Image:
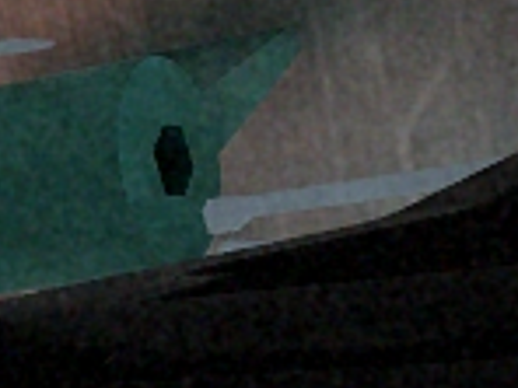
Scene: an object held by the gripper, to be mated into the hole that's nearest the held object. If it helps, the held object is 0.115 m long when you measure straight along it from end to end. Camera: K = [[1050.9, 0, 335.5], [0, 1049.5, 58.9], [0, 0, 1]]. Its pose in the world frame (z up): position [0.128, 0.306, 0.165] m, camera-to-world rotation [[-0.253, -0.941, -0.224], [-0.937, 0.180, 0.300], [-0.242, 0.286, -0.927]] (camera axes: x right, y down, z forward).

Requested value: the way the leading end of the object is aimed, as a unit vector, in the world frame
[-0.04, 0.99, -0.10]

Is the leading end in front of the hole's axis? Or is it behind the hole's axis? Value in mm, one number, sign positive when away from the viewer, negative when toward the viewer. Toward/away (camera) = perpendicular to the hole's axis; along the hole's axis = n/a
0

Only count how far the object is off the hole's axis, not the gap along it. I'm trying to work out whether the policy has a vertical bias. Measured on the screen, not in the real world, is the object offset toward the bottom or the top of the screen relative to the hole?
Bottom

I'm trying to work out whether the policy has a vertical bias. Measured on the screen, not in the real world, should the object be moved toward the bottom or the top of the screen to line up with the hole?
Top

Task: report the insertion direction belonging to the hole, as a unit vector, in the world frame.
[0.00, 1.00, 0.00]

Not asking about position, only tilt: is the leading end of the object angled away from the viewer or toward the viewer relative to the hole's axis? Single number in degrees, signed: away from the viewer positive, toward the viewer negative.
6

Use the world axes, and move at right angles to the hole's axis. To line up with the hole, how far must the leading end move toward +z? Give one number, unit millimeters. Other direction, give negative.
-3

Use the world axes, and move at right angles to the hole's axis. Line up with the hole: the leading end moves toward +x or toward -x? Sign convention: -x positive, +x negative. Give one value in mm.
-7
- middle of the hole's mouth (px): (174, 160)
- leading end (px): (204, 217)
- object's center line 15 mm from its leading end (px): (314, 201)
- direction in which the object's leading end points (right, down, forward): [-0.90, 0.18, 0.40]
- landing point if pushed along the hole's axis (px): (181, 221)
